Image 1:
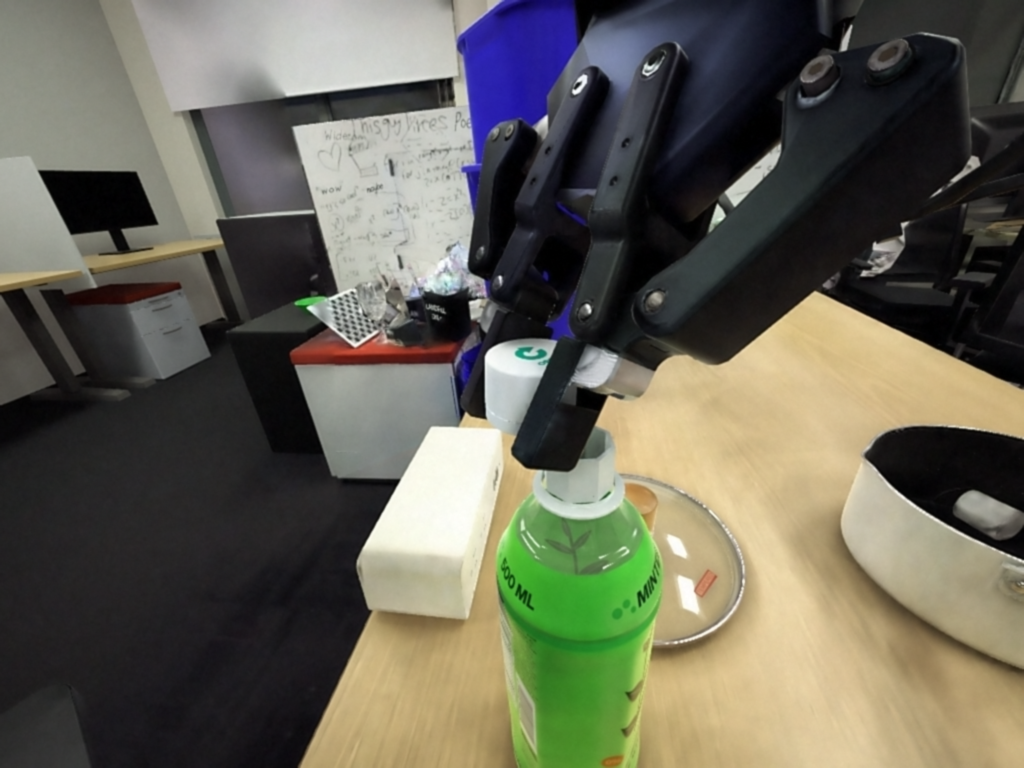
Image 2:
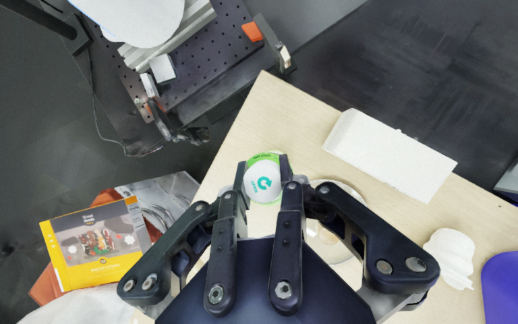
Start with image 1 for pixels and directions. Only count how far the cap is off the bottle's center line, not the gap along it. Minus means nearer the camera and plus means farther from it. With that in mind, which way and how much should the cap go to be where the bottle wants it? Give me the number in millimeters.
+2 mm

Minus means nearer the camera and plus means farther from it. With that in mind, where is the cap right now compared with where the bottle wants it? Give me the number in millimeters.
-2 mm

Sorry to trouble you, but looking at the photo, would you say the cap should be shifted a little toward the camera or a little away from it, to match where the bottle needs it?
away

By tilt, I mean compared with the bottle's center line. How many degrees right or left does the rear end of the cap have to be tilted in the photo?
3° left.

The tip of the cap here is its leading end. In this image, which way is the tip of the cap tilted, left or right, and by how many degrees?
Left, 3 degrees

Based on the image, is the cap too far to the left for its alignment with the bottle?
Yes

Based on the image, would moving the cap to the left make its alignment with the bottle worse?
Yes

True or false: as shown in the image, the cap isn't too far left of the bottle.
False
